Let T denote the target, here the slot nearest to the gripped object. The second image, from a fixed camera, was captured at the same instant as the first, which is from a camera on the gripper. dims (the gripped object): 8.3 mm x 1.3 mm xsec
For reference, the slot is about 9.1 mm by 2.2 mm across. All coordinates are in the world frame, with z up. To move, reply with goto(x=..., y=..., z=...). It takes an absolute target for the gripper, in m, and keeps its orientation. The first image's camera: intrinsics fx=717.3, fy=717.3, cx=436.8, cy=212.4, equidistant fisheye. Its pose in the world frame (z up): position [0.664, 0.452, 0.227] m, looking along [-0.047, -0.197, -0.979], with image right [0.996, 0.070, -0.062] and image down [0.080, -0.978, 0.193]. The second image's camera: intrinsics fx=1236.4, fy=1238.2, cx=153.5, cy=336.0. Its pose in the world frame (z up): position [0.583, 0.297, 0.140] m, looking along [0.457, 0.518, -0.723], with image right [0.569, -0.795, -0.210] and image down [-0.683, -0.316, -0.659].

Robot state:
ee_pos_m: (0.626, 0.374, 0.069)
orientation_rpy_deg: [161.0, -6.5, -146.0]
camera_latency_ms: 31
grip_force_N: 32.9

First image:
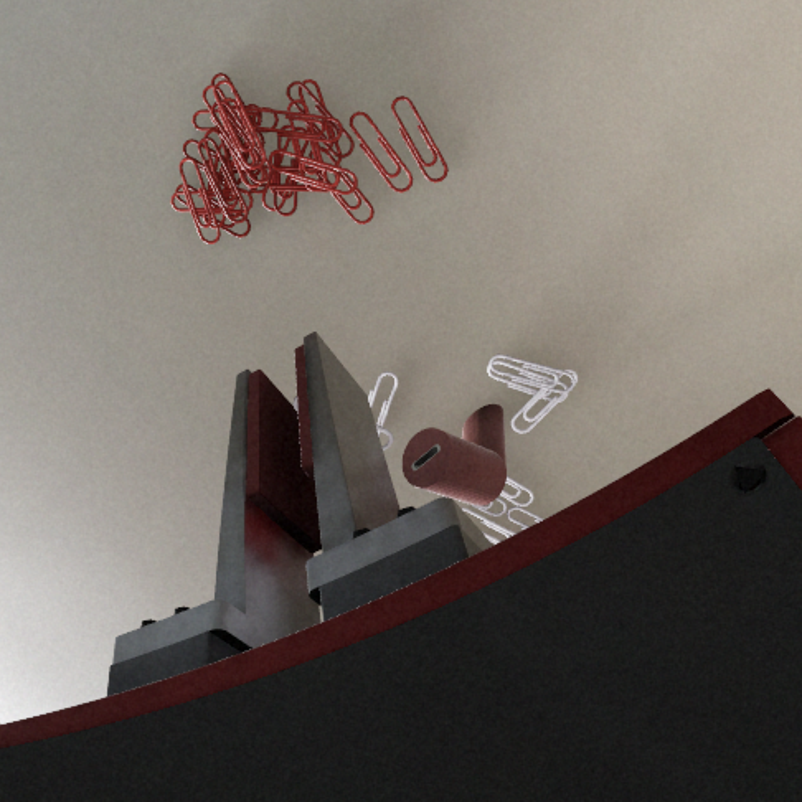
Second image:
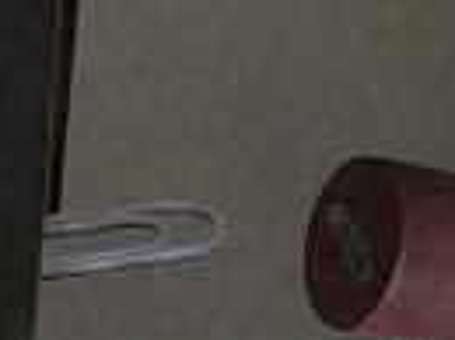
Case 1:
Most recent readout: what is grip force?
32.9 N
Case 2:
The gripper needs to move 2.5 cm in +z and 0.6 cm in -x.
goto(x=0.620, y=0.374, z=0.094)
